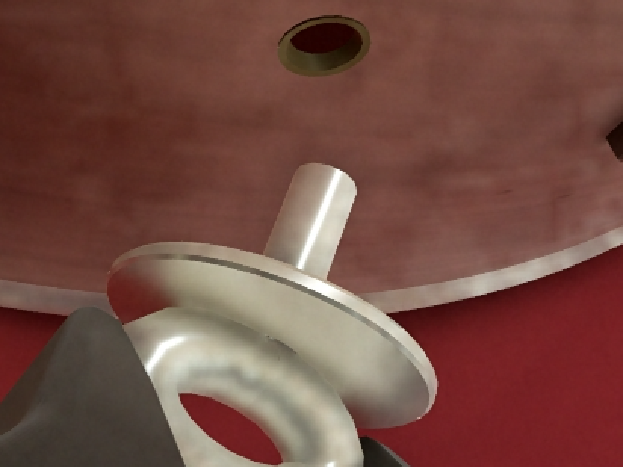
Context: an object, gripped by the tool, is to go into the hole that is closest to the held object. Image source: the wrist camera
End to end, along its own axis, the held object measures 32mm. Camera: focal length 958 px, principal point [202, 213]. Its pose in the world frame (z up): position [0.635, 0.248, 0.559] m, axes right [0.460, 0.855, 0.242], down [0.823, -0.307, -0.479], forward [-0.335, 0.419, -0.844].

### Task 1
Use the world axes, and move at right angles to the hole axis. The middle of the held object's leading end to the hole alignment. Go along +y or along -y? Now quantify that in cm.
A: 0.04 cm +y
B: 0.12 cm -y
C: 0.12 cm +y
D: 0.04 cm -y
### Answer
B
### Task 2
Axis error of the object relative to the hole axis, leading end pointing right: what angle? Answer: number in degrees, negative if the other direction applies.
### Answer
24.2
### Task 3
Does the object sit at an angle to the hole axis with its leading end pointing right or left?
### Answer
Right
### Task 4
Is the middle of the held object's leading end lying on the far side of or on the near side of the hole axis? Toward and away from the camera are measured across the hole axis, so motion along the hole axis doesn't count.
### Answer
Far side
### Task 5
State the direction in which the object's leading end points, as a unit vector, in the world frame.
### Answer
[-0.66, 0.75, 0.09]
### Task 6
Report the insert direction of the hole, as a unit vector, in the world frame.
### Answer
[-0.91, 0.41, 0.00]
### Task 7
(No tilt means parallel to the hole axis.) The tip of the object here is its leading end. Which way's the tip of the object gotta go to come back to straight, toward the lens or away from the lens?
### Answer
Toward
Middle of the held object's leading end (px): [325, 182]
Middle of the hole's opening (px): [324, 49]
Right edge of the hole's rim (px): [361, 42]
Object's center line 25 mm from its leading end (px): [225, 449]
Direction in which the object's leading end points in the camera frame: [0.36, -0.81, 0.45]
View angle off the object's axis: 58.5°
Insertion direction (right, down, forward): [-0.07, -0.88, 0.48]
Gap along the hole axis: 0.92 cm
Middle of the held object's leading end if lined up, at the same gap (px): [338, 140]
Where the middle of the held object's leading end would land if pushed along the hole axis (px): [312, 95]
